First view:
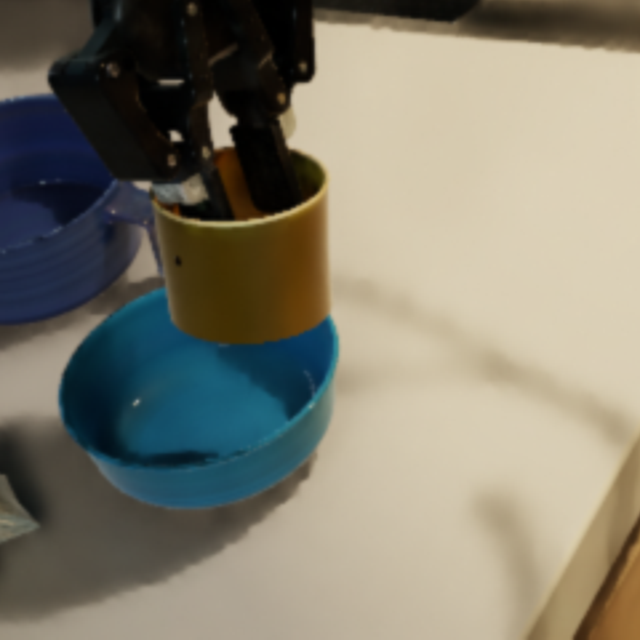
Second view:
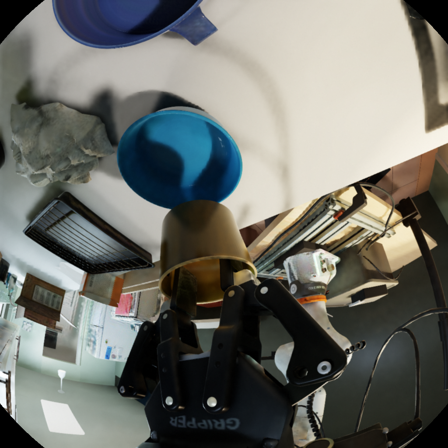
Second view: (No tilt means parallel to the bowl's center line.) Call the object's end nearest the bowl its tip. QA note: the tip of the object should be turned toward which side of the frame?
Right
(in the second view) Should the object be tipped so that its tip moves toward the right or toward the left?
Its tip should move toward the right.
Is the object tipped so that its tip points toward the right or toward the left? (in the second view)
Its tip points toward the left.
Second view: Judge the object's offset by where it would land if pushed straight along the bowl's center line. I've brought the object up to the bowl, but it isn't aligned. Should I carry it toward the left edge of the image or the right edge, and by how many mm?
The left edge, 28.3 mm
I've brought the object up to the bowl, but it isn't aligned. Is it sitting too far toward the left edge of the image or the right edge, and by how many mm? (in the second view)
The right edge, 28.3 mm
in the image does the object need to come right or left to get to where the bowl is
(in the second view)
left
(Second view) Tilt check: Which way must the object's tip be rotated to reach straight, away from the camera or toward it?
The tip must be rotated 11° toward the camera.
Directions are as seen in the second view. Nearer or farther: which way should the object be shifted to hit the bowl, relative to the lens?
Nearer
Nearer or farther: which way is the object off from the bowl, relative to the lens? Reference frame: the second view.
Farther
